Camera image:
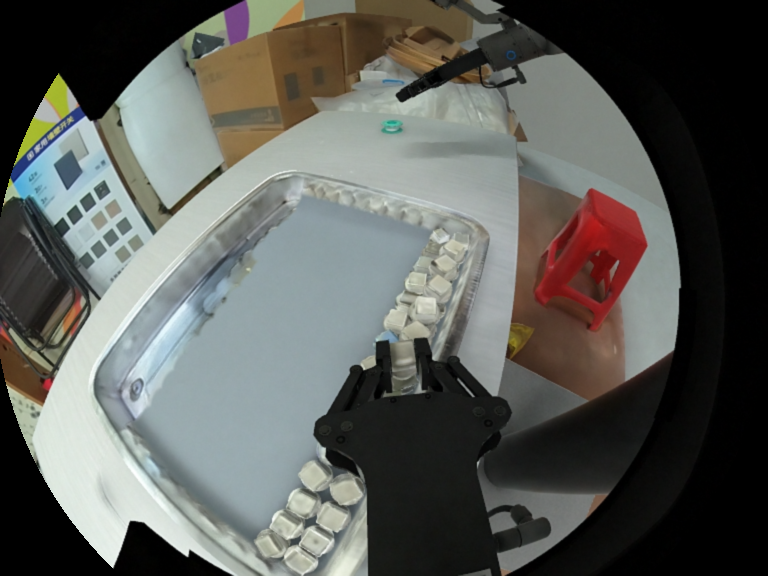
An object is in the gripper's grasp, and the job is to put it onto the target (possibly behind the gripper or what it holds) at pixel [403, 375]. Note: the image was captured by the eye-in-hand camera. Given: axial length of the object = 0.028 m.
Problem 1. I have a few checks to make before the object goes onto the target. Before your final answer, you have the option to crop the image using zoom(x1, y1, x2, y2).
zoom(340, 310, 440, 410)
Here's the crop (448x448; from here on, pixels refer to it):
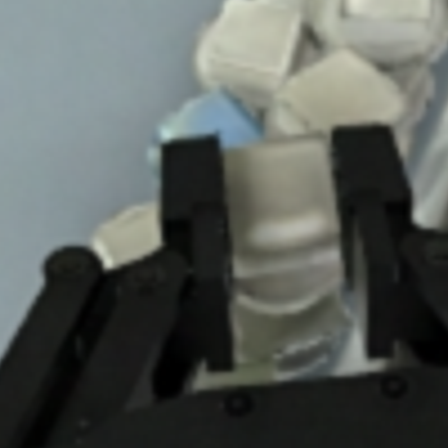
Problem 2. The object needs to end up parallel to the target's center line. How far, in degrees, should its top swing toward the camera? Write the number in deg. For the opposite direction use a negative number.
1
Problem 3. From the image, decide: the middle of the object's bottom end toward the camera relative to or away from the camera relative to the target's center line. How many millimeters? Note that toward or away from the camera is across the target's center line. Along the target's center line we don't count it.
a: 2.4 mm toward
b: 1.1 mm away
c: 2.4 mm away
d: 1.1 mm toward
a
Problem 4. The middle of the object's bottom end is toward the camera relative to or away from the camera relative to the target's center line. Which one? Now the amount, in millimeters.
Toward, 2.4 mm
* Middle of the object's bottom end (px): (276, 261)
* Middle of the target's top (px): (282, 294)
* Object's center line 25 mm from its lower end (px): (279, 200)
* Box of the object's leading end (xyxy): [216, 207, 335, 316]
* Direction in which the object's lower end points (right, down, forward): [0.04, 0.62, 0.78]
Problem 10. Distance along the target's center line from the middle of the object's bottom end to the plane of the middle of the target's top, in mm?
Hard to tell from this far: about 10 to 33 mm. A closer look would help.
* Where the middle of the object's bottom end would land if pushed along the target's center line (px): (271, 305)
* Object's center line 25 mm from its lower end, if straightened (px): (282, 203)
